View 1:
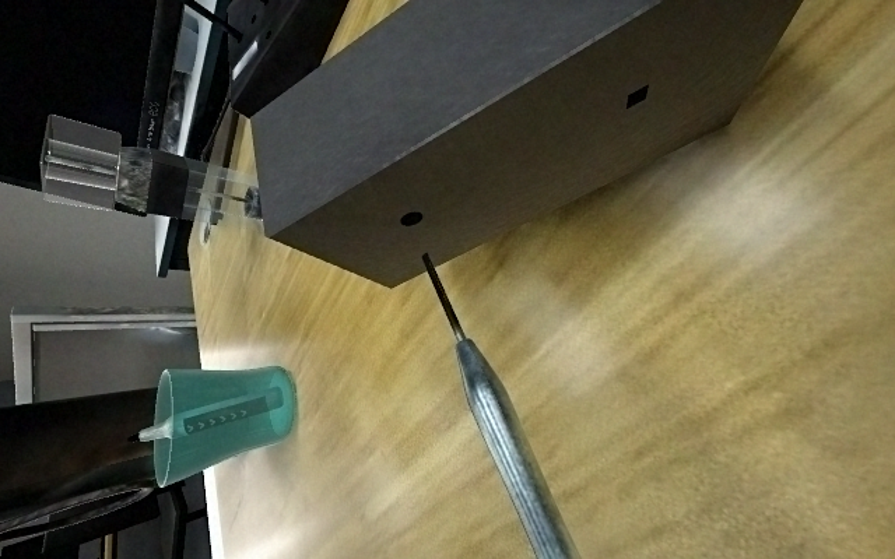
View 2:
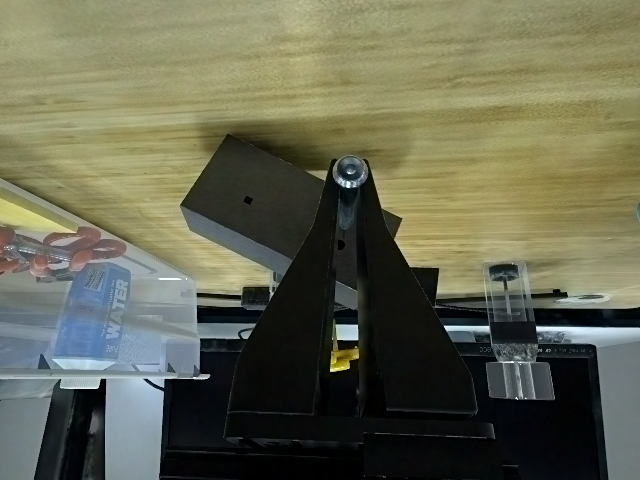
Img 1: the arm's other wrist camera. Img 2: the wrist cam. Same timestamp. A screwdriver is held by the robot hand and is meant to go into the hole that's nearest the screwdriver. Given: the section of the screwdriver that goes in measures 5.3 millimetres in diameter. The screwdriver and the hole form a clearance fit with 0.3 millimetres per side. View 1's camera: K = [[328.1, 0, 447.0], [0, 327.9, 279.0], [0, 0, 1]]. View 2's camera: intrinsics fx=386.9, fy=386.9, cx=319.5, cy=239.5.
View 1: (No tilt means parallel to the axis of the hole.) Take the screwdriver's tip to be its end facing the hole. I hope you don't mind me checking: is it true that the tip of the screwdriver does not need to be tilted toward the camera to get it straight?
No

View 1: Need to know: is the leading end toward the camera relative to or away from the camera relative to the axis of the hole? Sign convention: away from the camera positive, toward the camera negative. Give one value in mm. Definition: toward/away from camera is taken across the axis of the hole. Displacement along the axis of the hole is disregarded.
-0.5

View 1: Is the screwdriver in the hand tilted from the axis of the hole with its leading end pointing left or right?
Left
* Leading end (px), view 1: [424, 254]
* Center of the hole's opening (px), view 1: [411, 219]
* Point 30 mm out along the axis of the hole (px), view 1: [447, 327]
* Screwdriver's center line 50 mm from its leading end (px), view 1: [523, 478]
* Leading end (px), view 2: [343, 238]
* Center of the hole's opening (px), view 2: [339, 244]
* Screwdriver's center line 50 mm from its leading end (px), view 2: [346, 209]
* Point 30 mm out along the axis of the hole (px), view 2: [352, 225]
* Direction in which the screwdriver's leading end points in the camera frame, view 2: [0.03, 0.23, 0.97]
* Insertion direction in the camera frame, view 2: [-0.16, 0.33, 0.93]
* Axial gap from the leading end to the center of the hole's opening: 11.2 mm
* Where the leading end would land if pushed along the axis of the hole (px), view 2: [339, 245]
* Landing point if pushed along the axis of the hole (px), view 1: [412, 217]
